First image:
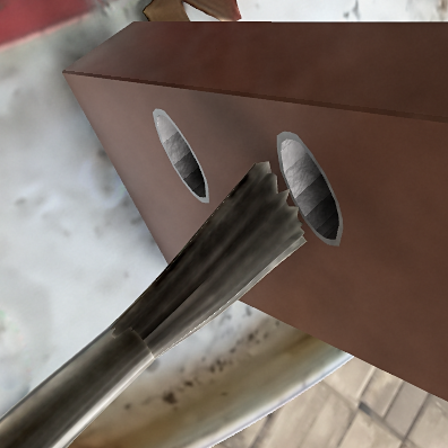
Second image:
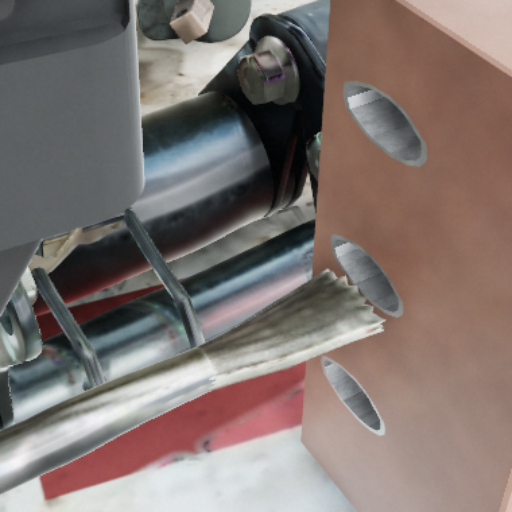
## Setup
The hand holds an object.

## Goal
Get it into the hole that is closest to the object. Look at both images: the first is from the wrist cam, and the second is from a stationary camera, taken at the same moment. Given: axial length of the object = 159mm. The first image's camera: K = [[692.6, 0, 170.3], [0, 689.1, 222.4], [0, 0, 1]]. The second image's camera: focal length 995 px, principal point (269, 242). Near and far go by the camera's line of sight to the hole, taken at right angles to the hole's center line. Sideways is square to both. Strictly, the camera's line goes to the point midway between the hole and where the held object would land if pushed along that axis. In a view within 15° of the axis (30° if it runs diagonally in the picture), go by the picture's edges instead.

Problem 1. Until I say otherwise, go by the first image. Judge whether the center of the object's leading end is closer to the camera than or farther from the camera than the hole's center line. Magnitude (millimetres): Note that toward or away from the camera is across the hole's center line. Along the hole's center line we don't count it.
farther, 3.7 mm
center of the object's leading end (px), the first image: (285, 199)
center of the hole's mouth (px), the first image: (310, 191)
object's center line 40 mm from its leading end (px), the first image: (78, 381)
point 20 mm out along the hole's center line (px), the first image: (215, 279)
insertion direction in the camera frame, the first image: [0.71, -0.61, 0.35]
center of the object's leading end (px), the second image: (358, 298)
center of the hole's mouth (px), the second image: (365, 274)
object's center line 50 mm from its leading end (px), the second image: (93, 414)
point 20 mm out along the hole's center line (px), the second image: (267, 316)
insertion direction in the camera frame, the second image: [0.85, -0.33, 0.42]
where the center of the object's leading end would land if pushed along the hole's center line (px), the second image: (367, 294)
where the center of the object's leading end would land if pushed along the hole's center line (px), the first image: (293, 192)
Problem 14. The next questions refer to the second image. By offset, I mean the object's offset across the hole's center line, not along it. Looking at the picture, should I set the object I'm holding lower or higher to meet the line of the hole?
higher
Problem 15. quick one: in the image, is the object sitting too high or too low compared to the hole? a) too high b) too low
b
